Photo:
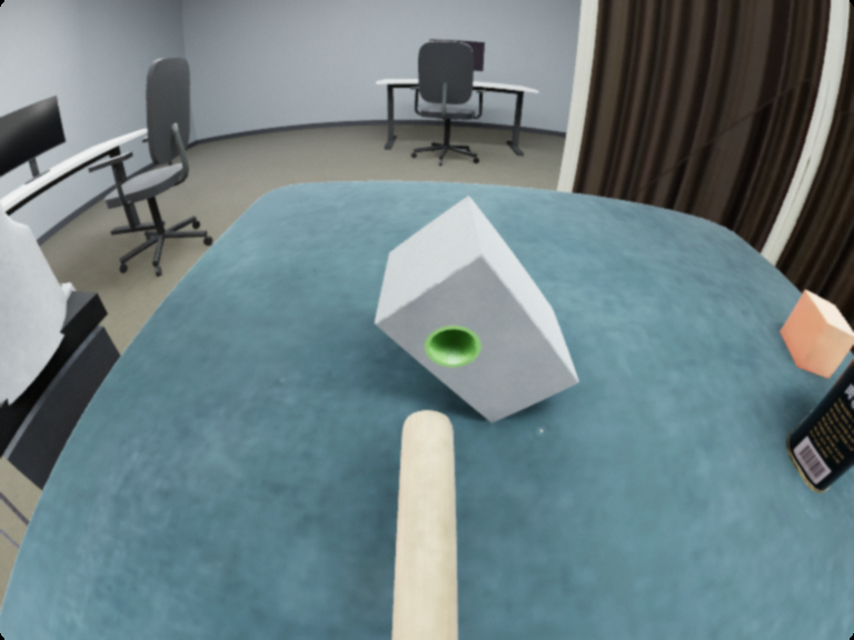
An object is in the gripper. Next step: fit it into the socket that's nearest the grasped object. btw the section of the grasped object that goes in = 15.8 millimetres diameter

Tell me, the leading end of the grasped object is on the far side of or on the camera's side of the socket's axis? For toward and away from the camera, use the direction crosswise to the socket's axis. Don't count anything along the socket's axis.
Camera's side
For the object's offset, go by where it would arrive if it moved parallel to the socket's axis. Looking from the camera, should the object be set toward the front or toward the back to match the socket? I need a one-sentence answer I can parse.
It should be set toward the back.
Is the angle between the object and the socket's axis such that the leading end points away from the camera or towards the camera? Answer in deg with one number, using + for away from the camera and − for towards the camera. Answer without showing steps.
1.1
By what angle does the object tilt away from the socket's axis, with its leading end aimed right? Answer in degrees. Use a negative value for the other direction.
-0.1
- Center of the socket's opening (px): [453, 347]
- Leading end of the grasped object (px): [428, 419]
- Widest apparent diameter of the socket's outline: 48 px
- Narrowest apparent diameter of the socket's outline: 35 px
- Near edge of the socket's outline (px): [453, 329]
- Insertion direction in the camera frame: [0.02, -0.64, 0.77]
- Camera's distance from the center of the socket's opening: 14.0 cm
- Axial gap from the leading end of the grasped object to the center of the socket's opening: 35 mm
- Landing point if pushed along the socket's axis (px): [429, 344]
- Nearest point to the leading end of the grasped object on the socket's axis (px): [456, 423]
